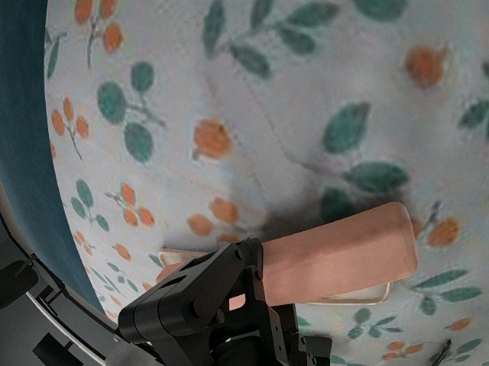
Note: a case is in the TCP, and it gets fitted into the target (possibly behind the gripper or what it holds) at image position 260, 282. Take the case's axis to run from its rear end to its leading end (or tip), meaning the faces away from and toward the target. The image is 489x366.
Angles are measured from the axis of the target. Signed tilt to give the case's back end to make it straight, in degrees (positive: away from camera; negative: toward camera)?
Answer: +4°

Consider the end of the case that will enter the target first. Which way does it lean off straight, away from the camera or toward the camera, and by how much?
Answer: Away from the camera, 4°

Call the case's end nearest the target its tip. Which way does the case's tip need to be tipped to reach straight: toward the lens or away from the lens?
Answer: Toward the lens, by 4°.

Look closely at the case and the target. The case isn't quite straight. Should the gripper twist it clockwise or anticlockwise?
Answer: clockwise

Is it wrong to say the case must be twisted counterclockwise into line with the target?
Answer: Yes

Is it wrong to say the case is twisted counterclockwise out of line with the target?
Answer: No

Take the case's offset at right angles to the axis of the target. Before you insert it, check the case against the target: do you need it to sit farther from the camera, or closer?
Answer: Farther
